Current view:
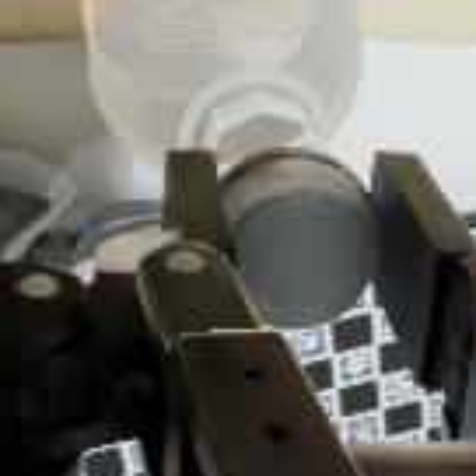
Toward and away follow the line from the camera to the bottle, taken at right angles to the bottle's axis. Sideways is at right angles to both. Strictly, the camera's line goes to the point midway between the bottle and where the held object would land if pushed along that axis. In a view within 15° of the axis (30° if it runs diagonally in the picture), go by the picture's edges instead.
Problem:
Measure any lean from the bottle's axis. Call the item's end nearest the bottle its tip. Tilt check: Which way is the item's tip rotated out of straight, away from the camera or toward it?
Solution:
The tip is rotated 9.2° away from the camera.

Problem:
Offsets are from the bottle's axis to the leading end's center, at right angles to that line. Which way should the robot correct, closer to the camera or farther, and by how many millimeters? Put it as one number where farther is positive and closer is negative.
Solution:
+5 mm

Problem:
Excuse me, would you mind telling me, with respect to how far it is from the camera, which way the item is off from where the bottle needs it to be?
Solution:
Too near the camera

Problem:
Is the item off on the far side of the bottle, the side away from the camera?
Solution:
No
